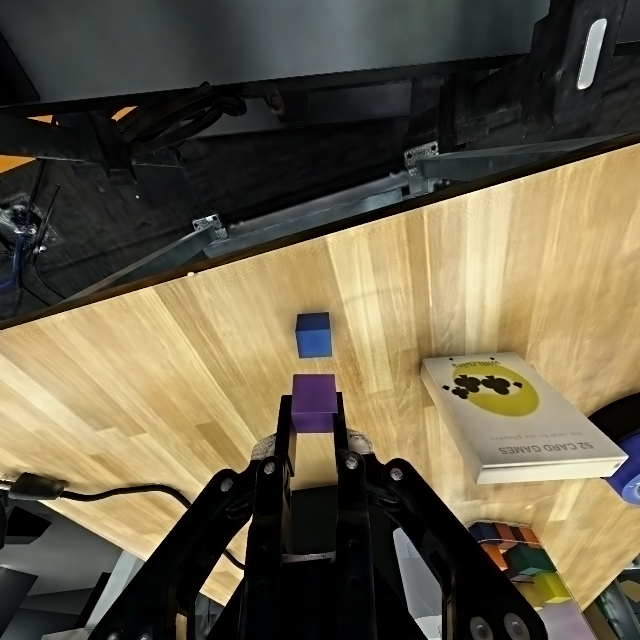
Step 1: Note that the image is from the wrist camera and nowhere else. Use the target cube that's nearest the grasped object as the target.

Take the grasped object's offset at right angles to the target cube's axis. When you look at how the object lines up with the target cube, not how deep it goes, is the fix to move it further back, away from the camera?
No
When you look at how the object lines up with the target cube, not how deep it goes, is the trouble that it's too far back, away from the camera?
Yes
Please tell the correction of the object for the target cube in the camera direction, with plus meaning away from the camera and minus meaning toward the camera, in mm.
-8.7 mm
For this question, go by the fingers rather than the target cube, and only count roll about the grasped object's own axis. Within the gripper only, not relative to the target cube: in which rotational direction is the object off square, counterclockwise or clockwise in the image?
Clockwise
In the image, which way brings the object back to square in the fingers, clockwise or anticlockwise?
anticlockwise
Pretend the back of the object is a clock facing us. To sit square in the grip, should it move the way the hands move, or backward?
It should move backward, 6°.
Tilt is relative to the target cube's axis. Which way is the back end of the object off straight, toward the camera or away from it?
Away from the camera, by 12°.
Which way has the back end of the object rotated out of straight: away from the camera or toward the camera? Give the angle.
Away from the camera, 12°
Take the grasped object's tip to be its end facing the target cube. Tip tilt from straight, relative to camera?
12° toward the camera.
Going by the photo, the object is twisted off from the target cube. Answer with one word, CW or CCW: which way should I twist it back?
CCW
